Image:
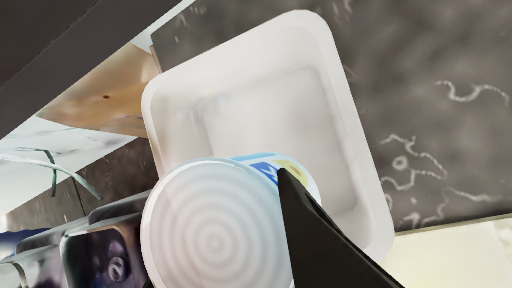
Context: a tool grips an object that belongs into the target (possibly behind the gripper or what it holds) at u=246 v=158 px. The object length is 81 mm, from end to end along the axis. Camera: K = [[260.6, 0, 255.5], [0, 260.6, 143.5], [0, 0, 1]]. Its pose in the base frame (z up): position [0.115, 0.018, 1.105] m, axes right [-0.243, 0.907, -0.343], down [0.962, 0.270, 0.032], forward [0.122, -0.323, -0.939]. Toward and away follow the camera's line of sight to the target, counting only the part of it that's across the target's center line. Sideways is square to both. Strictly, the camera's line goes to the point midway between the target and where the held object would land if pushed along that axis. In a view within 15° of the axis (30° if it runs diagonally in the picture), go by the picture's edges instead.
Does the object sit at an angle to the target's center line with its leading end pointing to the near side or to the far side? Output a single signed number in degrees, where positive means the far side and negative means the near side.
+1
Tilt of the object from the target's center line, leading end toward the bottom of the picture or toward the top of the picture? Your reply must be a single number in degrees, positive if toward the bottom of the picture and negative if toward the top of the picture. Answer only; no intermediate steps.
+1
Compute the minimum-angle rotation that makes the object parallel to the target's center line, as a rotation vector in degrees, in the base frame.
[0, 2, 0]
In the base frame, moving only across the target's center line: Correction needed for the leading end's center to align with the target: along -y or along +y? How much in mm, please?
25 mm -y
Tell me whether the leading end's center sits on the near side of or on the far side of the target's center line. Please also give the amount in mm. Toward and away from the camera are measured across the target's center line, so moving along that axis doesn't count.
1 mm to the near side
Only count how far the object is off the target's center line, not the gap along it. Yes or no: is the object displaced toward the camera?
Yes
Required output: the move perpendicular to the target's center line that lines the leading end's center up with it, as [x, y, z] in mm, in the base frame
[-25.2, -24.7, 0.0]
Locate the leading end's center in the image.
(267, 203)
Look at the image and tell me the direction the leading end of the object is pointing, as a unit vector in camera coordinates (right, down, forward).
[0.33, 0.00, 0.94]
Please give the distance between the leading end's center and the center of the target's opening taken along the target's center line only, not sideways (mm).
3
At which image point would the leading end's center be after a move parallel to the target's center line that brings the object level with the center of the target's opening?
(268, 202)
